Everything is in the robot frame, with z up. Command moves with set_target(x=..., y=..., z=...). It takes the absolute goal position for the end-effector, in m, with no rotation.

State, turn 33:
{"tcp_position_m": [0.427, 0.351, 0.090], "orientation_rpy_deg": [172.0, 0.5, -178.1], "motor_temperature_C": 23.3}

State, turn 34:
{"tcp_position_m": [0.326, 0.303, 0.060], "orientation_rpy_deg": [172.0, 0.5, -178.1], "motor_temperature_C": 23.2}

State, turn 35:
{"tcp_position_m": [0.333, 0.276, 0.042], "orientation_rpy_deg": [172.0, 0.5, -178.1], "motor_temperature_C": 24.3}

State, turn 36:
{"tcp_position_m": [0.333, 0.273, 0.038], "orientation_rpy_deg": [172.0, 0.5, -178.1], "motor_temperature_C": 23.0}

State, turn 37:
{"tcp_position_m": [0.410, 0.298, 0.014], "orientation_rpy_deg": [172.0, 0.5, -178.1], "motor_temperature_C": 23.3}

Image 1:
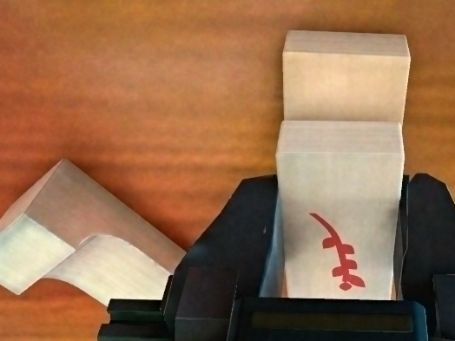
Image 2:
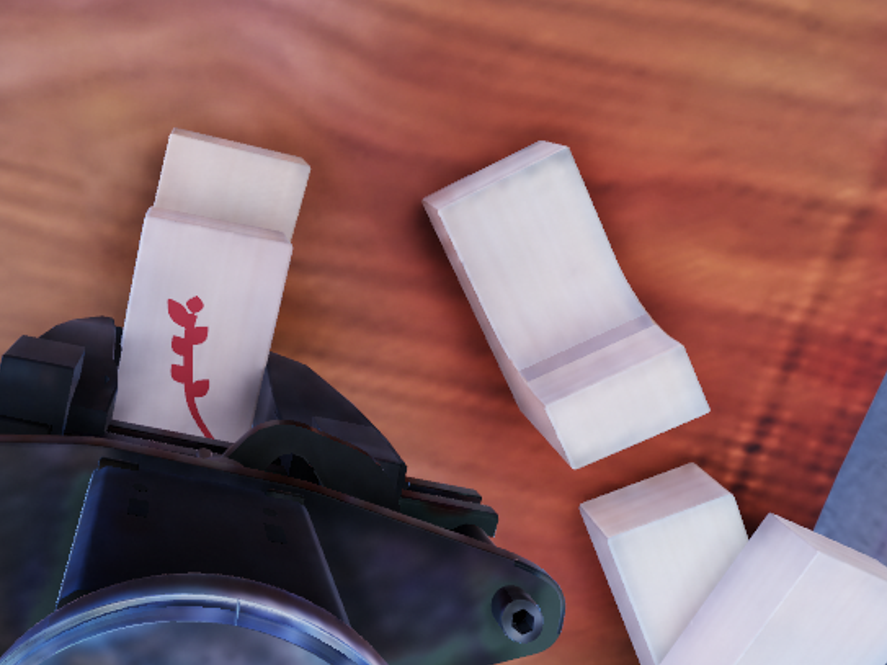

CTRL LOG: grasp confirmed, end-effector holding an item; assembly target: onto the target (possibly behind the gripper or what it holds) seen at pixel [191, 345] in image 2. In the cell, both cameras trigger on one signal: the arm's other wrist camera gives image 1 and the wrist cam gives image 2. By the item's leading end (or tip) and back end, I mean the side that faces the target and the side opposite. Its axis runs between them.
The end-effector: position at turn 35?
[0.333, 0.276, 0.042]
